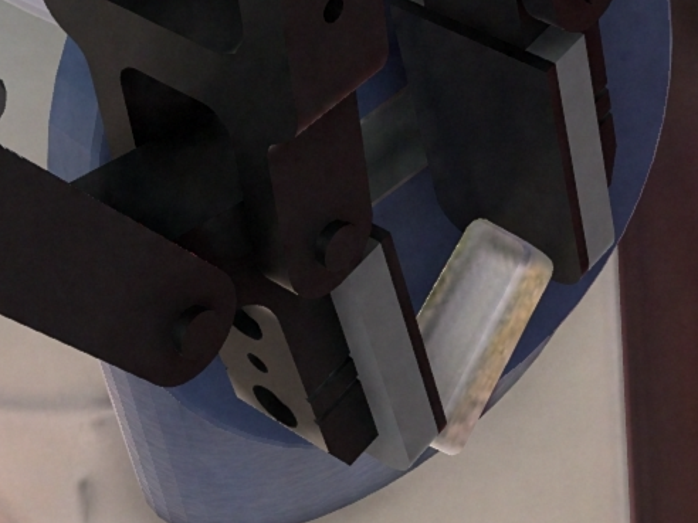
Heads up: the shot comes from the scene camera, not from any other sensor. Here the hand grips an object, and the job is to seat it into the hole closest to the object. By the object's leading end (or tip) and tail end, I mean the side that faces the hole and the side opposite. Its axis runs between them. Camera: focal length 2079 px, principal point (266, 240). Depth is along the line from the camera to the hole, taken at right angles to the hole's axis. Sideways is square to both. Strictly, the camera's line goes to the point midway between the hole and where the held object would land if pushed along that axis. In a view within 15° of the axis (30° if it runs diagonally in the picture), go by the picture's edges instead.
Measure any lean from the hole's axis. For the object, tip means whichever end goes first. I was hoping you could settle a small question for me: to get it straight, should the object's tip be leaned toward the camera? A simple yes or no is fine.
No
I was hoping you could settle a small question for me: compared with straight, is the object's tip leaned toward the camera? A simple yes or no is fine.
Yes
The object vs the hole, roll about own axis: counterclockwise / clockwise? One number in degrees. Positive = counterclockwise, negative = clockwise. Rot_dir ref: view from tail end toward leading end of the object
28
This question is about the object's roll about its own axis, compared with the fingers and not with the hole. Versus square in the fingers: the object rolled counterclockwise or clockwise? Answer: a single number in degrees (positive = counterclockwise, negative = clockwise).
27
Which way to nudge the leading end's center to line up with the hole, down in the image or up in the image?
Up
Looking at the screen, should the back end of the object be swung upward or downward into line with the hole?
downward
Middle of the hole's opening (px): (405, 134)
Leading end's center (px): (428, 315)
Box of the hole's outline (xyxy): [294, 32, 510, 238]
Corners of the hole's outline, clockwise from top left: (294, 173), (485, 32), (510, 98), (325, 238)
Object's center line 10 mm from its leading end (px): (490, 345)
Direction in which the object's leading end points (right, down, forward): [-0.67, -0.32, 0.67]
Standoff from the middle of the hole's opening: 0.0173 m
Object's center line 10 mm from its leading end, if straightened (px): (477, 348)
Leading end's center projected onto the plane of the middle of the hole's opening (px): (350, 263)
